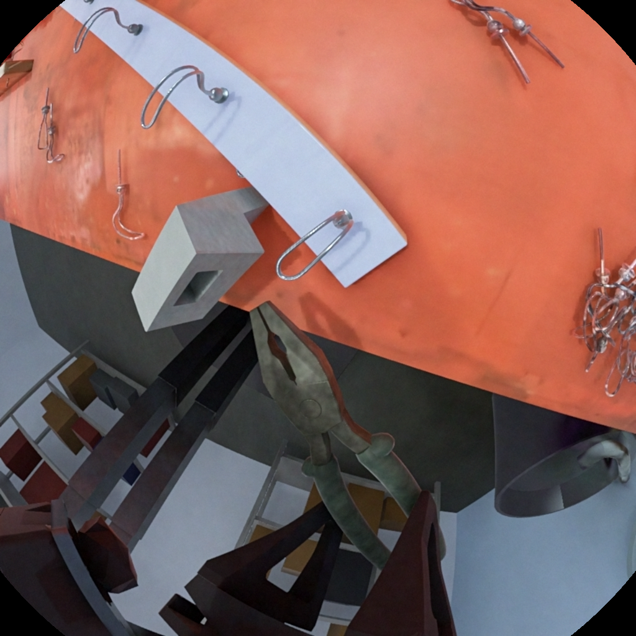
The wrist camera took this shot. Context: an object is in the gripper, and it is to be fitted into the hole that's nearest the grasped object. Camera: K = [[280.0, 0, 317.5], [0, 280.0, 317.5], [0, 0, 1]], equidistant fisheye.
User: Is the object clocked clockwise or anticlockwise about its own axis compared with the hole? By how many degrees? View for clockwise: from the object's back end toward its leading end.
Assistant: 17 deg clockwise
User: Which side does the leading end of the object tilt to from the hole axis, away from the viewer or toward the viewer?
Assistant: Toward
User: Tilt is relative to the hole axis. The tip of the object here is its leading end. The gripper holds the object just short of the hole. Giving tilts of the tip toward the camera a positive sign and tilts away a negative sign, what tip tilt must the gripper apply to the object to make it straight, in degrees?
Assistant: -10°
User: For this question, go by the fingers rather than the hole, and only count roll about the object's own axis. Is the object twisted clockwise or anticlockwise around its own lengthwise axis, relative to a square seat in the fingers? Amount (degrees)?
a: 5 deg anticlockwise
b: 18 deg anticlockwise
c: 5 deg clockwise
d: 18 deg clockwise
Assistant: d
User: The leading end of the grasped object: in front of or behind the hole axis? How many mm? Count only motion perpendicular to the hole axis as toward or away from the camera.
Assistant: 7 mm behind
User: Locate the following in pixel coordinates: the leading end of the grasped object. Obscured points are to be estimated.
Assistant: (259, 305)
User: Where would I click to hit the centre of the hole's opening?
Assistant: (196, 288)
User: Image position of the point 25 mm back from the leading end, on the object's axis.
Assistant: (290, 362)
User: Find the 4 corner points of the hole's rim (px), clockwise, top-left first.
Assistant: (197, 271), (223, 269), (196, 302), (172, 306)
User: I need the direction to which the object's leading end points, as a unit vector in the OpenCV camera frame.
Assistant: [-0.47, -0.88, -0.05]
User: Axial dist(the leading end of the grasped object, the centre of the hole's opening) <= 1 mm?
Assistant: No
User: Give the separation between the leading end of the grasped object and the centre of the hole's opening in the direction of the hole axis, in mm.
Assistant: 15
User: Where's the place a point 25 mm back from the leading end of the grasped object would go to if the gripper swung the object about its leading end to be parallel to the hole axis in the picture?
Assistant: (291, 362)
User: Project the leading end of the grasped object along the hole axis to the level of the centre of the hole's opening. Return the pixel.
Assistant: (242, 273)
